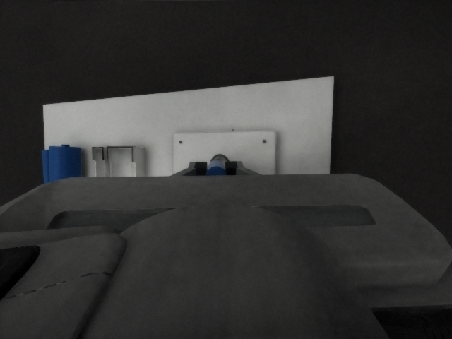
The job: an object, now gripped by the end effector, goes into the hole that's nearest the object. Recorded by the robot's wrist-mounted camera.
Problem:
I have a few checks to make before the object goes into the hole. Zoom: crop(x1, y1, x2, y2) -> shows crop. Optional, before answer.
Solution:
crop(150, 120, 250, 220)
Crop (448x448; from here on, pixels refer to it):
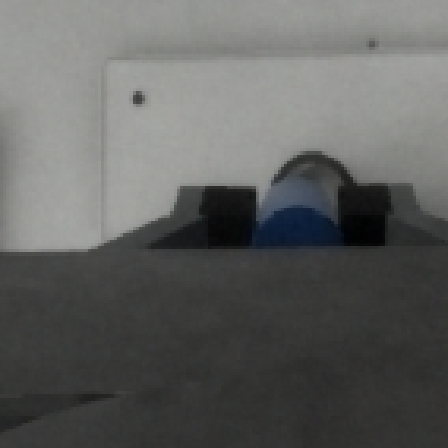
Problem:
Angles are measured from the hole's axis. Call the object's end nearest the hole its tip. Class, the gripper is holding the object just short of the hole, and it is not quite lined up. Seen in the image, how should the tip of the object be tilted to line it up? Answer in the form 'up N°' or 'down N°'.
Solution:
down 8°
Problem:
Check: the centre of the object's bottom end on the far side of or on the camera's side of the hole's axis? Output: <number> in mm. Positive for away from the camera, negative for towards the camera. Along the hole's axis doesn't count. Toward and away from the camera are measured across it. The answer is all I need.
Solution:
+0.5
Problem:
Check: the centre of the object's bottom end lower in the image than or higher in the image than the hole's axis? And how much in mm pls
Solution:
Lower, 2.4 mm
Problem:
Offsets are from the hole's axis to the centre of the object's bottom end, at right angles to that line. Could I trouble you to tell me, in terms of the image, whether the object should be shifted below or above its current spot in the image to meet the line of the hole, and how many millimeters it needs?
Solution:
Above, 2.4 mm
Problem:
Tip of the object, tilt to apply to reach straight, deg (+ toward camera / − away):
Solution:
21°
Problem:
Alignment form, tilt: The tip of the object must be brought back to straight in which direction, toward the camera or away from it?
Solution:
The tip must be brought back 21° toward the camera.
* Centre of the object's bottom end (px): [296, 213]
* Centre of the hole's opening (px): [312, 200]
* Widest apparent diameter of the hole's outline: 75 px
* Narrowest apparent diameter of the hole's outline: 70 px
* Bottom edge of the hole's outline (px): [317, 237]
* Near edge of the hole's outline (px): [348, 196]
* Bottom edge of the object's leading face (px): [301, 249]
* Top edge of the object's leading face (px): [292, 177]
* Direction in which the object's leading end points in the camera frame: [-0.05, -0.15, 0.99]
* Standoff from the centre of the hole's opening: 9.7 mm
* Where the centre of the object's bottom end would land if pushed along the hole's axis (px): [312, 211]
